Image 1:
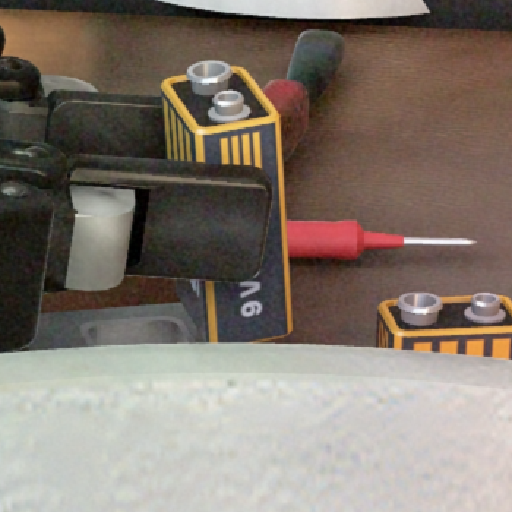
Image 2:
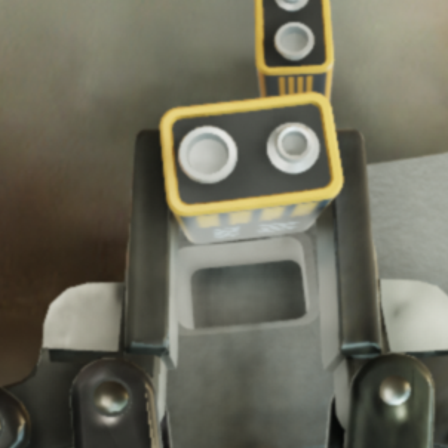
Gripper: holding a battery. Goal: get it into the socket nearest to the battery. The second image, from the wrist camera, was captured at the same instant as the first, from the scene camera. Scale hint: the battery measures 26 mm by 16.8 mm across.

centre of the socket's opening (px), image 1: (145, 350)
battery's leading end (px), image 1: (234, 313)
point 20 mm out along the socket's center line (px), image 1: (147, 252)
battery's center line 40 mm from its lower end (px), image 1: (221, 122)
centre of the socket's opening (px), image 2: (240, 283)
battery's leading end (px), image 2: (245, 198)
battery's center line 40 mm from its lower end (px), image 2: (250, 159)
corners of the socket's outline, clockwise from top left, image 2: (172, 247), (301, 235), (311, 317), (177, 330)
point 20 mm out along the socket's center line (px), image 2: (233, 268)
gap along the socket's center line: 7 mm
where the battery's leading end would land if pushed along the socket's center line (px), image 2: (248, 207)
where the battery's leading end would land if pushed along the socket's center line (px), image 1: (233, 349)
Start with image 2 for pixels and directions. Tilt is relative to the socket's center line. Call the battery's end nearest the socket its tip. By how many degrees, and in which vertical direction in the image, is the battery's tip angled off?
6° up
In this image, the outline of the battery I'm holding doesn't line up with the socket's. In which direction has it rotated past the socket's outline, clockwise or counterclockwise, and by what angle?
Counterclockwise, 2°.
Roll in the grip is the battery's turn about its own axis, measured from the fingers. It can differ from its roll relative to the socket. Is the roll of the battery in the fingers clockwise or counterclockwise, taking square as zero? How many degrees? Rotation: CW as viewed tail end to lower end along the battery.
counterclockwise, 7°
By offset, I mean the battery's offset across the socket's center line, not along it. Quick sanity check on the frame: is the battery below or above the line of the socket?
Above
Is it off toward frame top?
Yes
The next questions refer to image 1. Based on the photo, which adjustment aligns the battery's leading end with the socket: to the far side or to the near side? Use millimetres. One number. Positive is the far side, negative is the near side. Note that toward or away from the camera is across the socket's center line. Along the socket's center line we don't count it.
-1
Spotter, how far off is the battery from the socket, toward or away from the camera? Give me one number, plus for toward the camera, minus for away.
-1 mm
